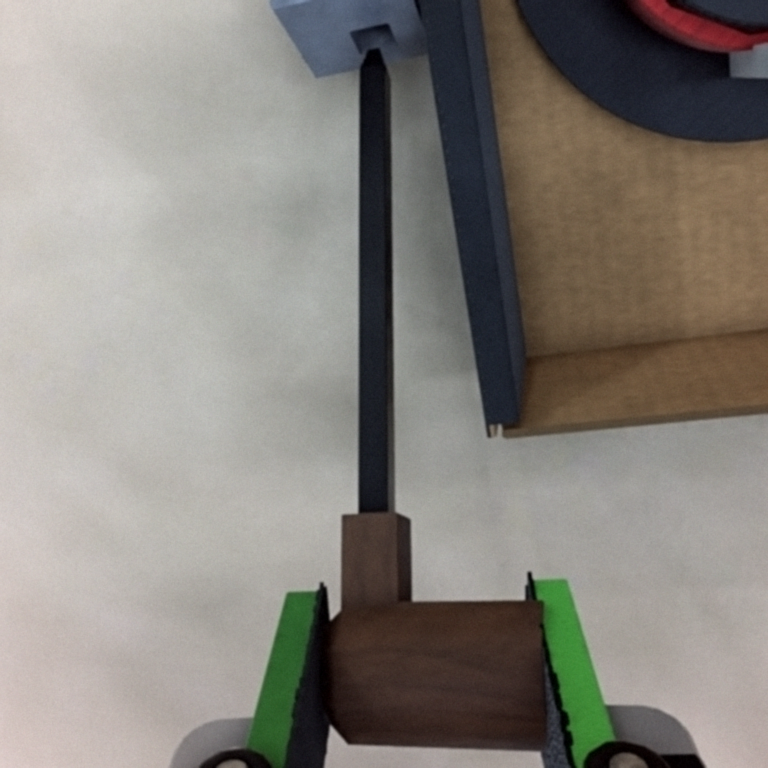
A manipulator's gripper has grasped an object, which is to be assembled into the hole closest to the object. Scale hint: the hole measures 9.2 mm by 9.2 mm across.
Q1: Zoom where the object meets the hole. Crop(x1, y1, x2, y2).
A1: crop(250, 0, 450, 200)
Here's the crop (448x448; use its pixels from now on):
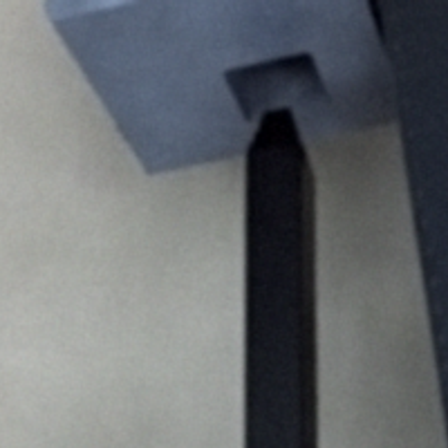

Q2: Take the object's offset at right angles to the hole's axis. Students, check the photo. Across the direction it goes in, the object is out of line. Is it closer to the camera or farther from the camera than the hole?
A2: Farther

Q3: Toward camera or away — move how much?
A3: 2.4 mm toward the camera.

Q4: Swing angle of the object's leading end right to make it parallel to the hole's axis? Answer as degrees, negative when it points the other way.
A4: -4

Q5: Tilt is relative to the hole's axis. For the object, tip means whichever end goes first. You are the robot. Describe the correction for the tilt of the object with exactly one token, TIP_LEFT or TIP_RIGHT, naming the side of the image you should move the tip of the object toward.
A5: TIP_LEFT

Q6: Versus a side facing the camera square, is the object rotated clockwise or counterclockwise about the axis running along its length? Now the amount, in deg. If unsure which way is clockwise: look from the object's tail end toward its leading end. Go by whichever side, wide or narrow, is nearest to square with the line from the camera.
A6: counterclockwise, 16 deg

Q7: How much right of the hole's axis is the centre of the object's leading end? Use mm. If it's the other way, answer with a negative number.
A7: 0.0

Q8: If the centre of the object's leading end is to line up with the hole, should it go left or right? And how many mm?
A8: 0.0 mm

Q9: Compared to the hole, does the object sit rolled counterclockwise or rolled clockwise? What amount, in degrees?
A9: counterclockwise, 1 deg

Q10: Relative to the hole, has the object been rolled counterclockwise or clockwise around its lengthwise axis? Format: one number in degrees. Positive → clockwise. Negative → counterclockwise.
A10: -1

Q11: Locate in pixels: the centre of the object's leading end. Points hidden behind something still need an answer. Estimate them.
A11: [279, 116]

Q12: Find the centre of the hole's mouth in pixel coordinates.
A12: [277, 87]

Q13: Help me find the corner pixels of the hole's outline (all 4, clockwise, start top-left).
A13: [220, 71], [310, 50], [331, 103], [246, 122]

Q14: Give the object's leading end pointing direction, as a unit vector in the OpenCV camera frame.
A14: [-0.01, -0.96, 0.28]

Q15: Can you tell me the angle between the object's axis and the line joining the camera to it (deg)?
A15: 51 deg

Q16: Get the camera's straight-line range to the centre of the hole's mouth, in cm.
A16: 19.8 cm

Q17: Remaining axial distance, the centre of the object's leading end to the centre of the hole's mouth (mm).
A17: 1.6 mm

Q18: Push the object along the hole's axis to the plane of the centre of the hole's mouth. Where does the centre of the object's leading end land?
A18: [278, 102]

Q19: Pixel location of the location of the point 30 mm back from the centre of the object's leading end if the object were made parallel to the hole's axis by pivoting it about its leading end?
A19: [301, 389]
